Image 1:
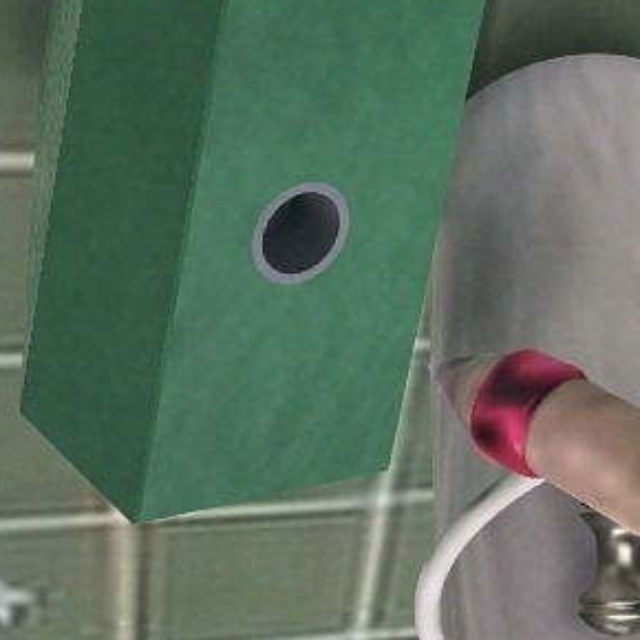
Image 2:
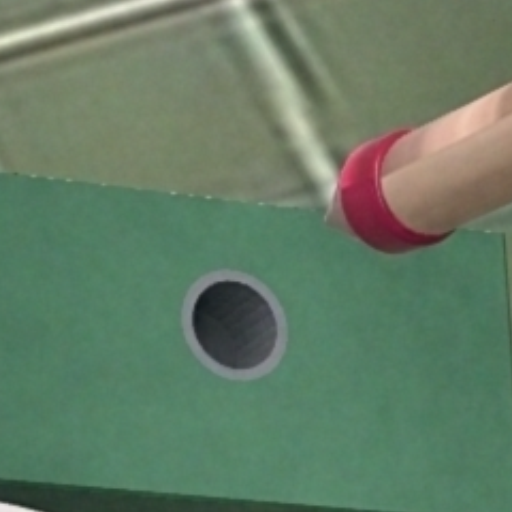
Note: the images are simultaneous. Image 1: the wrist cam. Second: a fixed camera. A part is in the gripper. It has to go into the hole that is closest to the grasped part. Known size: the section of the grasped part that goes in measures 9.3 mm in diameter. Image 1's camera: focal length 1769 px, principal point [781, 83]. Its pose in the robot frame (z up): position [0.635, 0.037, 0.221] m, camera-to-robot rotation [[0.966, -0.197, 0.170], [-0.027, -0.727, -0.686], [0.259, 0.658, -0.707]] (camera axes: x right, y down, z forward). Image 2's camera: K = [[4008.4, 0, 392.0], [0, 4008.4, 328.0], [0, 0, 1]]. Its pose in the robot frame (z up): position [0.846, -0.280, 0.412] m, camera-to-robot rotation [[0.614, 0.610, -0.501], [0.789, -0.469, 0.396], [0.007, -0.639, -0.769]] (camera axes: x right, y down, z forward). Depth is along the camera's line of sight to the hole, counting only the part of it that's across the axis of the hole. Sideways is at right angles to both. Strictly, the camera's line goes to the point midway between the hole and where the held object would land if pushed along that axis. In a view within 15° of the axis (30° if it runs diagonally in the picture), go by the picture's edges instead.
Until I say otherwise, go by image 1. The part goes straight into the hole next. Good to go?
Not yet. Swing the part's back end 5.2° down in the image and 4.3° toward the camera, pivoting on its leading end. Shift the part 3 mm up in the image. Then push it straight in.
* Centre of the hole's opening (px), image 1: [301, 233]
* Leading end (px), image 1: [431, 363]
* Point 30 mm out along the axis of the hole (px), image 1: [452, 339]
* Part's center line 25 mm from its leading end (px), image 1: [602, 458]
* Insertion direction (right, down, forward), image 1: [-0.71, -0.32, 0.63]
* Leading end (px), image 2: [328, 221]
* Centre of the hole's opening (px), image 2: [234, 324]
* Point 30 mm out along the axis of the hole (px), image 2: [357, 237]
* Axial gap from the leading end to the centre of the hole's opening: 29 mm
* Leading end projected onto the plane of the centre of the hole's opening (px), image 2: [210, 308]
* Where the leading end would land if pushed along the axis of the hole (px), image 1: [285, 257]
